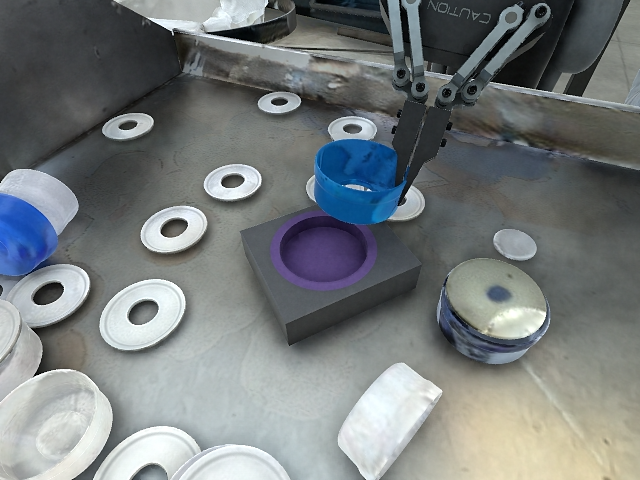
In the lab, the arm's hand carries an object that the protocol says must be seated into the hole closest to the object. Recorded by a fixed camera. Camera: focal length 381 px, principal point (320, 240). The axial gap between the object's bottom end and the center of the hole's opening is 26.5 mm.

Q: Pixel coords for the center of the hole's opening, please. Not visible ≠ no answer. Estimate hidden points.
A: (323, 246)

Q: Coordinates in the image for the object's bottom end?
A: (355, 198)

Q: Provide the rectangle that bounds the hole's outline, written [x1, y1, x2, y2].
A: [279, 215, 367, 282]

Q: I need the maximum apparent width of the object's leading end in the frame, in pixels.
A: 83 px

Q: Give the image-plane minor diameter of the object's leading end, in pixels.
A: 50 px

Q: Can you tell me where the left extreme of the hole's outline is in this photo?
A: (279, 245)

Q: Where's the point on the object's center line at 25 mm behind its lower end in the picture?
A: (361, 167)

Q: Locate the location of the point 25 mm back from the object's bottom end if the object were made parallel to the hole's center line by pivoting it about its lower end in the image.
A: (357, 168)

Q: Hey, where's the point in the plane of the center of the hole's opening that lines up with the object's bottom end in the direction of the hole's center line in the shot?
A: (353, 226)

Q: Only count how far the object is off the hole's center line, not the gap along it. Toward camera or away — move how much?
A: 20 mm toward the camera.

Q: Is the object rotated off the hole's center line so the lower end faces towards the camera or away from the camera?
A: towards

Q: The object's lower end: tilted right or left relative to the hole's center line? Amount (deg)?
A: left, 6°

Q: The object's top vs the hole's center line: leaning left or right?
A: right

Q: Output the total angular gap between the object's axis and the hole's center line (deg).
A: 7°
